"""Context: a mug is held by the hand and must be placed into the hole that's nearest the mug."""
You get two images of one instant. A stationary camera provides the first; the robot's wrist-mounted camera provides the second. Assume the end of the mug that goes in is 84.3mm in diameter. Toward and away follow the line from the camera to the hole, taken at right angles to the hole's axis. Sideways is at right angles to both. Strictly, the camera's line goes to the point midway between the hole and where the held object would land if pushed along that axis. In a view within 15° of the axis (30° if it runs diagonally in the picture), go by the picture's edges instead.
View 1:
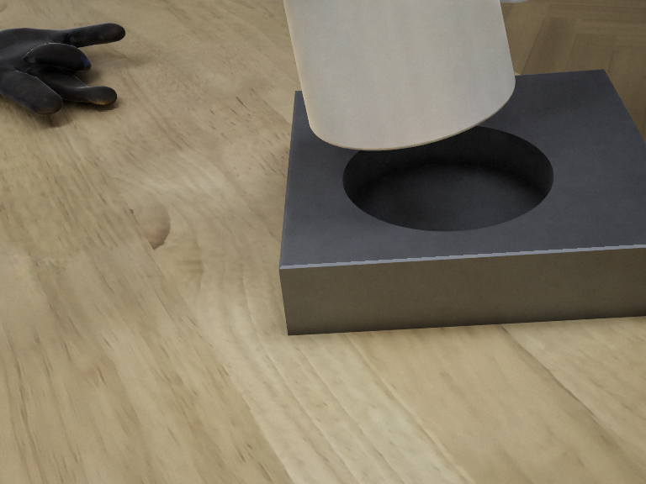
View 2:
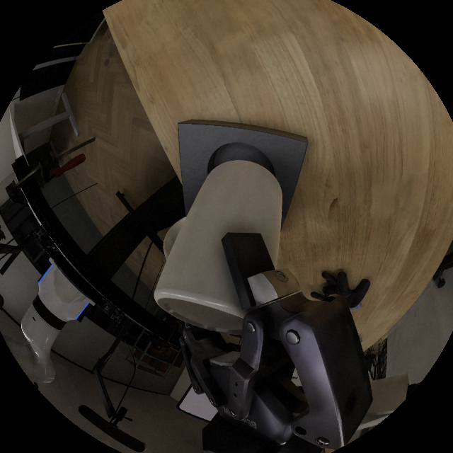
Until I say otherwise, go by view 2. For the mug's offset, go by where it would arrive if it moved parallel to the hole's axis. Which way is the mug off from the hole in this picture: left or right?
right
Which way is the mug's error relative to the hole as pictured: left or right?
Right
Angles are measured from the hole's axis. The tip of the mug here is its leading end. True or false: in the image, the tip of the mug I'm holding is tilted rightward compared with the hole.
False
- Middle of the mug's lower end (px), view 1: (410, 100)
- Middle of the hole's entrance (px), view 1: (446, 173)
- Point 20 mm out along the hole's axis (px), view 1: (446, 130)
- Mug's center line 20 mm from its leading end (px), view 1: (401, 54)
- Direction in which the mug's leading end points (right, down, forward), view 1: [0.23, 0.82, 0.53]
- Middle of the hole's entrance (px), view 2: (239, 177)
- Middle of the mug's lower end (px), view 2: (242, 196)
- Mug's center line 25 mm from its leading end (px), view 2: (238, 210)
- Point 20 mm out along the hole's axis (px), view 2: (234, 184)
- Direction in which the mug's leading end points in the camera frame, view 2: [0.22, -0.68, 0.70]
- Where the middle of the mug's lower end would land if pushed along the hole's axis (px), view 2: (250, 183)
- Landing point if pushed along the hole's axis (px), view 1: (412, 169)
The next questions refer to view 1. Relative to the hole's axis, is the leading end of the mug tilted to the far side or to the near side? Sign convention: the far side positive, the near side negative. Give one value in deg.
-1
